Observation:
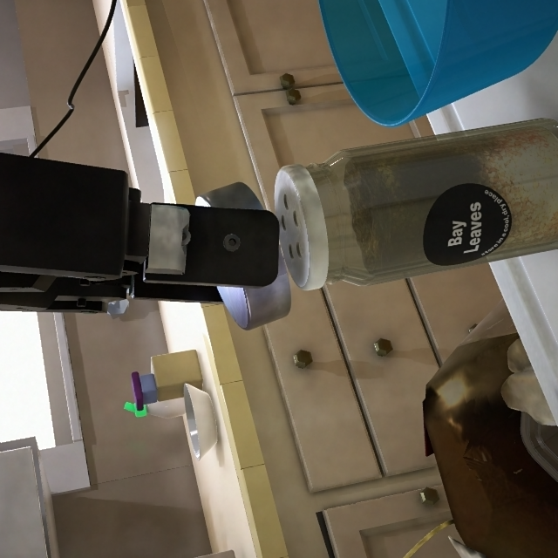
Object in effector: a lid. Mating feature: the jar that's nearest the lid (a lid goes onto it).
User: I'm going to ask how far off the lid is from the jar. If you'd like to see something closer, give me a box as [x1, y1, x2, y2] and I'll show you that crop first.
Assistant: [160, 120, 420, 380]
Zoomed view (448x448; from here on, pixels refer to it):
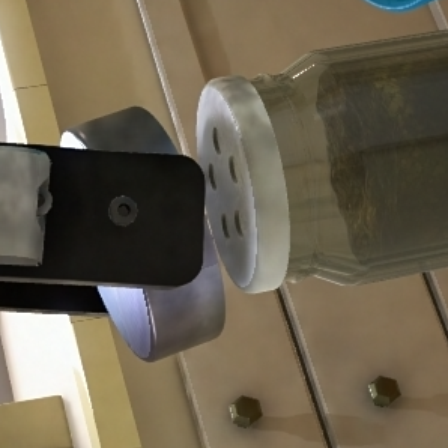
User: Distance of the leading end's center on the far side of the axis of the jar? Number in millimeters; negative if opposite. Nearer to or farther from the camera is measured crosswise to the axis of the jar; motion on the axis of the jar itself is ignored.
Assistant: 9.5
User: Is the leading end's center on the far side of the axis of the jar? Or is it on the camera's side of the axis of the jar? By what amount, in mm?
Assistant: 9.5 mm to the far side
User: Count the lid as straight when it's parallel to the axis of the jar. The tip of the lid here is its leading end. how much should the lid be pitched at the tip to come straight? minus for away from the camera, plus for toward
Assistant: +2°
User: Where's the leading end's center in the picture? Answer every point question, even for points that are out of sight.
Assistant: [176, 222]
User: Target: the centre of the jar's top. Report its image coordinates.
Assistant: [225, 187]
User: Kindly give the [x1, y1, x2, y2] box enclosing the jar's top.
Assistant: [194, 79, 259, 295]
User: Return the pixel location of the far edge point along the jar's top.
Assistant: [200, 192]
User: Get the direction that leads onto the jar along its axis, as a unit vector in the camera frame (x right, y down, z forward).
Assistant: [0.96, -0.18, 0.22]
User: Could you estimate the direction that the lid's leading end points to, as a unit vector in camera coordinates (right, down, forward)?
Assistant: [0.91, -0.33, 0.24]
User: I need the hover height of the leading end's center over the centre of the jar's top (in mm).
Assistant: 7.8
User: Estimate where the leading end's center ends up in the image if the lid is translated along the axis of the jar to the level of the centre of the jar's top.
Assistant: [217, 214]
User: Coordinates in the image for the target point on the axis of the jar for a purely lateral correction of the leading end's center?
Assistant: [182, 195]
